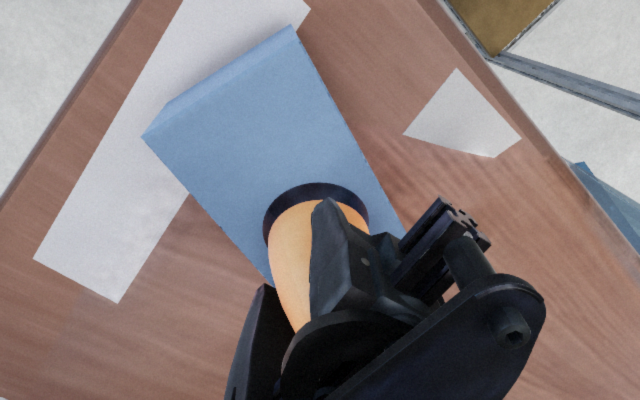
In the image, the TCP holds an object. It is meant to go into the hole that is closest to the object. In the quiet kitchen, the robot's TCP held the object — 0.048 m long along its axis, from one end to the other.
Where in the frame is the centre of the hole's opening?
(316, 228)

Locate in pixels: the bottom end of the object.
(318, 240)

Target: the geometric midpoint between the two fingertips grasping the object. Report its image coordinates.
(316, 265)

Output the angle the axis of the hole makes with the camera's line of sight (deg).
35

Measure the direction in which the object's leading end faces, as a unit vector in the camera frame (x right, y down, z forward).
[-0.10, -0.51, 0.86]

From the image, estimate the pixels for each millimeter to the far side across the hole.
2.3

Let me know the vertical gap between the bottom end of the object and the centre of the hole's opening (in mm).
2

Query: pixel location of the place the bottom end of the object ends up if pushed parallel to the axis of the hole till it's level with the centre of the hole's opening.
(318, 237)

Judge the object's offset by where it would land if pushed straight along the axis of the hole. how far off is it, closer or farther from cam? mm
farther, 4 mm

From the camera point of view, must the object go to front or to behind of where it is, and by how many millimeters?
To front, 4 mm

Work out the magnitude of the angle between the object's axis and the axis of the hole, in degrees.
1
